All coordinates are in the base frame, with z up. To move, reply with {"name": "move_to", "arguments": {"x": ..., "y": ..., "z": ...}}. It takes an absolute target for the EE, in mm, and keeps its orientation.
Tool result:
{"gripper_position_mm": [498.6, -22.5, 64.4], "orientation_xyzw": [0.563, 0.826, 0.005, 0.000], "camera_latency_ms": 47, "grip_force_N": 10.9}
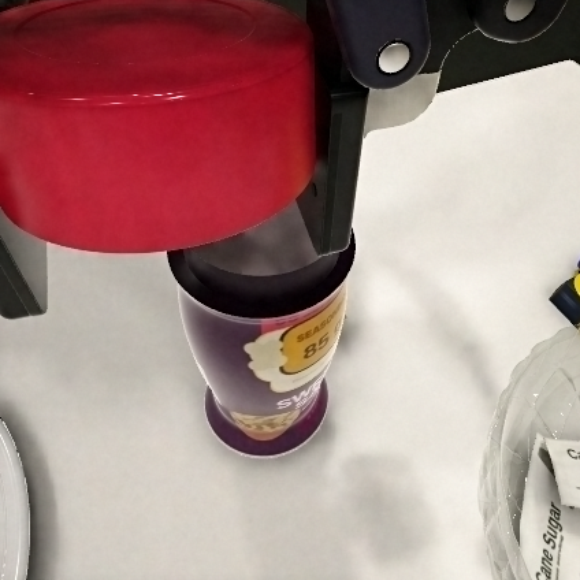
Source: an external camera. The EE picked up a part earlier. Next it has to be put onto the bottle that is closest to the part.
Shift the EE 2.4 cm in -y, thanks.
{"name": "move_to", "arguments": {"x": 498.6, "y": -46.5, "z": 64.4}}
